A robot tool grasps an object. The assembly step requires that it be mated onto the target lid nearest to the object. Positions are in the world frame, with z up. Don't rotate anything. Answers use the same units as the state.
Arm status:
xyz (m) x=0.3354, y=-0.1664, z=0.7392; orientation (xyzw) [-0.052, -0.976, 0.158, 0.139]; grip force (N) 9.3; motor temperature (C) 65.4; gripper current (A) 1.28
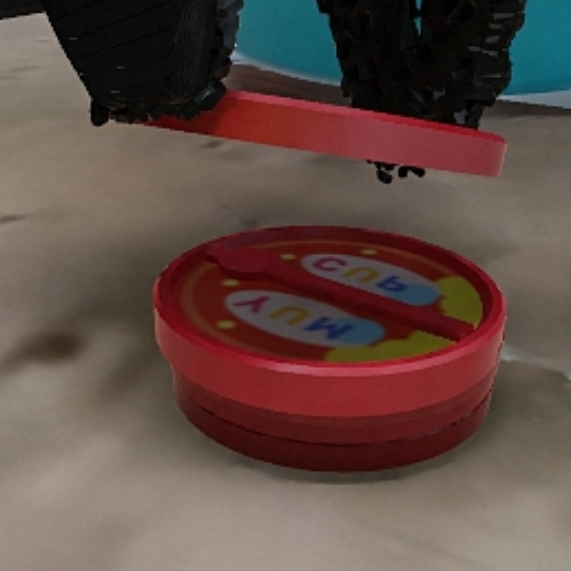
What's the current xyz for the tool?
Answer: x=0.3354, y=-0.1664, z=0.7392
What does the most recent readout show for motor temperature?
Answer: 65.4 C
